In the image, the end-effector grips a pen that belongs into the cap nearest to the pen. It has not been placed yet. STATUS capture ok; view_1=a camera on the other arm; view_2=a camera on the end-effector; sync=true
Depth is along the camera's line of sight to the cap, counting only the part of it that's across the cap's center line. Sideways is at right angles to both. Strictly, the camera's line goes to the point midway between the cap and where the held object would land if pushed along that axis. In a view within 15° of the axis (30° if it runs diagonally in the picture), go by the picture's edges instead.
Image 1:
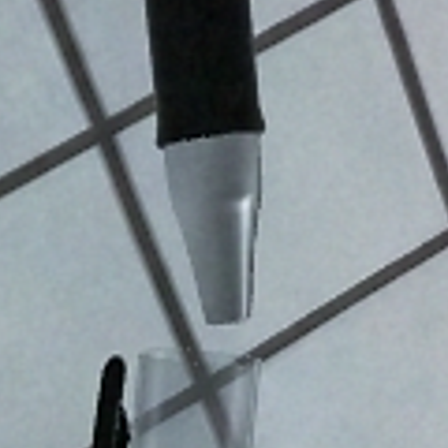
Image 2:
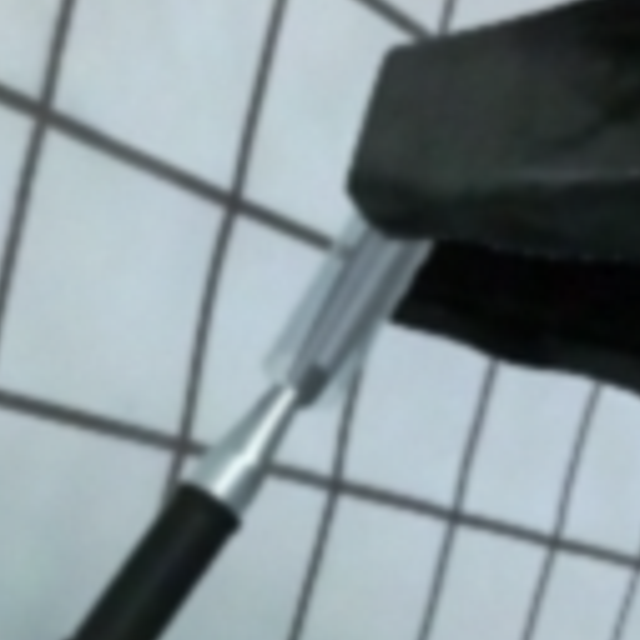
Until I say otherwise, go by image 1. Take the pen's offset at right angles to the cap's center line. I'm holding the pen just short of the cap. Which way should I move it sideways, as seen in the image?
Left.
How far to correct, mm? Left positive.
2.1 mm
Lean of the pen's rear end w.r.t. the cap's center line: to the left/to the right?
Left
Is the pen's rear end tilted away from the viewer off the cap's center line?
Yes
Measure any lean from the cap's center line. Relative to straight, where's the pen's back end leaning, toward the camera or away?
It's leaning away from the camera.
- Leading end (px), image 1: (228, 323)
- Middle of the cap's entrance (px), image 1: (198, 356)
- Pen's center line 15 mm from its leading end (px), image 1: (210, 145)
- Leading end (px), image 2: (289, 390)
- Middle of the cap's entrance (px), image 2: (301, 381)
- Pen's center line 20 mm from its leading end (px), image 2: (185, 538)
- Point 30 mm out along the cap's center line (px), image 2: (172, 599)
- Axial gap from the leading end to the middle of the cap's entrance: 2.8 mm
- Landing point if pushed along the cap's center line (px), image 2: (301, 370)
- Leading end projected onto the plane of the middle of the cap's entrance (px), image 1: (225, 357)
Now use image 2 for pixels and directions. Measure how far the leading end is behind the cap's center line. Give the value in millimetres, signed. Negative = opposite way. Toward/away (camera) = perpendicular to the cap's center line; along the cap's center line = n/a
-2.0
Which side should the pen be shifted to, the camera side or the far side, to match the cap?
The far side, 2.0 mm.
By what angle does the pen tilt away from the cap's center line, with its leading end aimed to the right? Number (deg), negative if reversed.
5
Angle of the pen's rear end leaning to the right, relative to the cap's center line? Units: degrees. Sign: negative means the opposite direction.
-5
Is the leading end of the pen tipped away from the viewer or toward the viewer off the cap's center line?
Toward
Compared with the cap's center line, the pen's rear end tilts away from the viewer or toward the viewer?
Away
